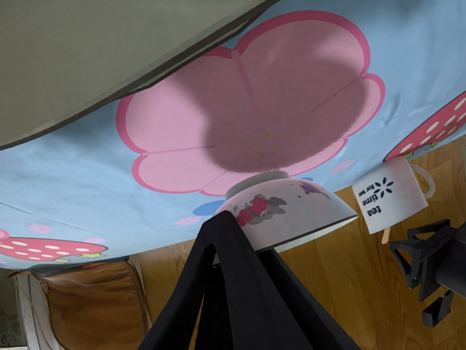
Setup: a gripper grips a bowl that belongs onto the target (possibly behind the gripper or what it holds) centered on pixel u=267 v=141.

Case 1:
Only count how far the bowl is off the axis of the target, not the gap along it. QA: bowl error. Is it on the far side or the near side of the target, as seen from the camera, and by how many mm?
Far side, 11.2 mm
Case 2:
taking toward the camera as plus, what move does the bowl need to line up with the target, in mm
+11.2 mm
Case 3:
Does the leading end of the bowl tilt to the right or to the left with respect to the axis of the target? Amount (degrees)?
1° left
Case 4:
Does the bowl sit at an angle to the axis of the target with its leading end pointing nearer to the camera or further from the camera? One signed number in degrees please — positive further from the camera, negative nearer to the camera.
0
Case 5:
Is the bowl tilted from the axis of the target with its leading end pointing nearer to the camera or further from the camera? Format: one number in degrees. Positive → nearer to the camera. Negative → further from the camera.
0
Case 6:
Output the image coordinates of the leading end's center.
(257, 188)
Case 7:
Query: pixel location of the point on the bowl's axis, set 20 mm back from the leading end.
(269, 221)
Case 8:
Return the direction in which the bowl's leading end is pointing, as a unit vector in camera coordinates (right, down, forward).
[-0.28, -0.87, 0.42]
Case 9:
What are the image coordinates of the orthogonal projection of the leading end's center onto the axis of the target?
(280, 173)
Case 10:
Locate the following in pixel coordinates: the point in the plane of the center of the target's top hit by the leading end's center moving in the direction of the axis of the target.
(247, 158)
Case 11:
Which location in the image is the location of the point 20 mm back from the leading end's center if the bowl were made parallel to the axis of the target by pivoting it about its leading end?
(268, 221)
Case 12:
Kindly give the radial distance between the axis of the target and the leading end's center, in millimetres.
18.3
